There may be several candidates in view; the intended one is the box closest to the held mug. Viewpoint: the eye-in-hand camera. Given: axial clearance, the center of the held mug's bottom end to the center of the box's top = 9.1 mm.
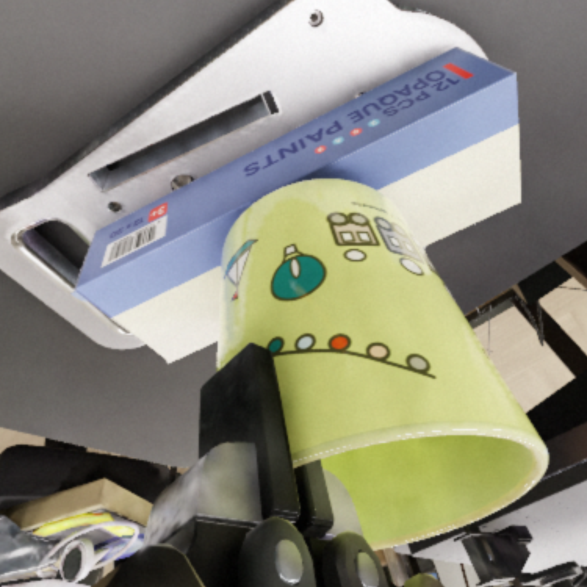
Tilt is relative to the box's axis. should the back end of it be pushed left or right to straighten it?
right
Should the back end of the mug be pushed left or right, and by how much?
Right, 4°
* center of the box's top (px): [309, 244]
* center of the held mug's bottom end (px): [315, 256]
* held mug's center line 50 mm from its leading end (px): [340, 352]
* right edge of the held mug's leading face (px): [405, 228]
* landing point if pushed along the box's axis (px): [310, 244]
